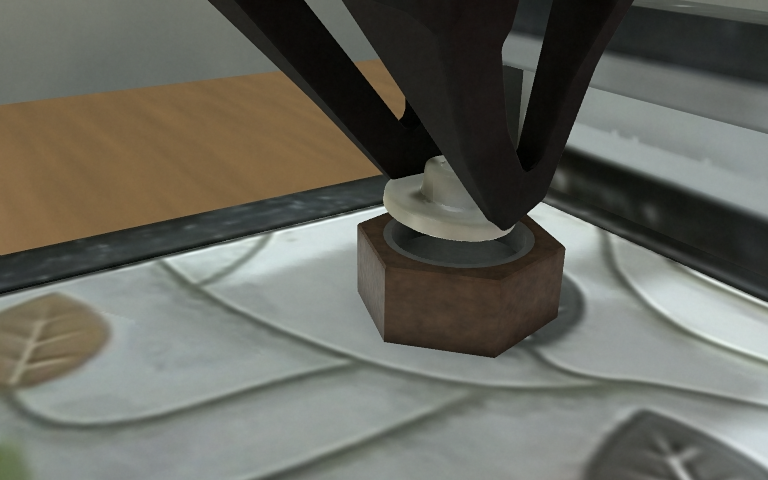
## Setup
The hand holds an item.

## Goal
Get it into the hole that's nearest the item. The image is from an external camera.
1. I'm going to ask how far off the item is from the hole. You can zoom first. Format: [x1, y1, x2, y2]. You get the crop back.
[300, 70, 610, 380]
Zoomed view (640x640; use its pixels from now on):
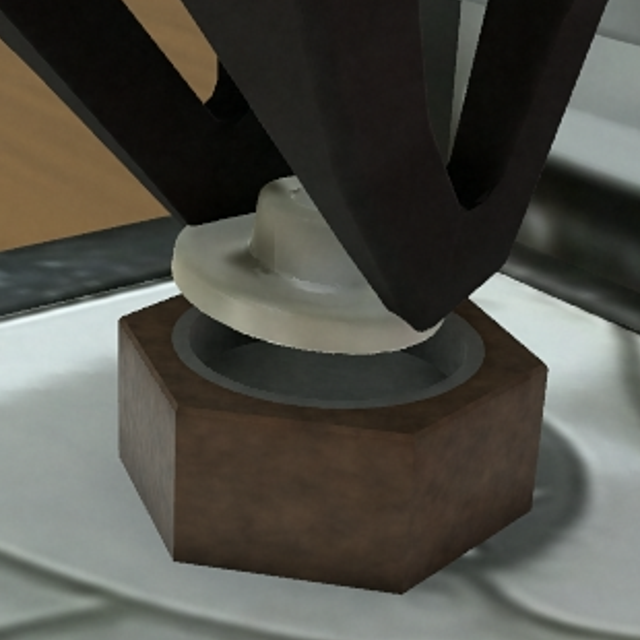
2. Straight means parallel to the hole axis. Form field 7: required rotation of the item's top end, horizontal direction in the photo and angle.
Left, 8°
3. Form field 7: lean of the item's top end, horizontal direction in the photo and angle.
Right, 8°
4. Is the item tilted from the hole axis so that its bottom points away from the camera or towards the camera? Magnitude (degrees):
Away, 2 degrees
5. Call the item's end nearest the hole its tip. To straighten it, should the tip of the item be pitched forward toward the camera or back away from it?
The tip should be pitched forward toward the camera.
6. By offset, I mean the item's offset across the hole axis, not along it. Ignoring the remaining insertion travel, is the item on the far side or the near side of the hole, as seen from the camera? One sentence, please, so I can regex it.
It is on the near side.
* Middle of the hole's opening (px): (326, 338)
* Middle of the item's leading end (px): (306, 294)
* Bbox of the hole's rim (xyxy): [188, 286, 466, 400]
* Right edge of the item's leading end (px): (443, 318)
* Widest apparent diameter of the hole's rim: 278 px
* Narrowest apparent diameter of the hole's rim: 113 px
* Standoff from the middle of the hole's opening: 6.8 mm
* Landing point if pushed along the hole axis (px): (303, 351)
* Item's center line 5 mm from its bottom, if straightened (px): (308, 251)
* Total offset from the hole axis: 4.6 mm
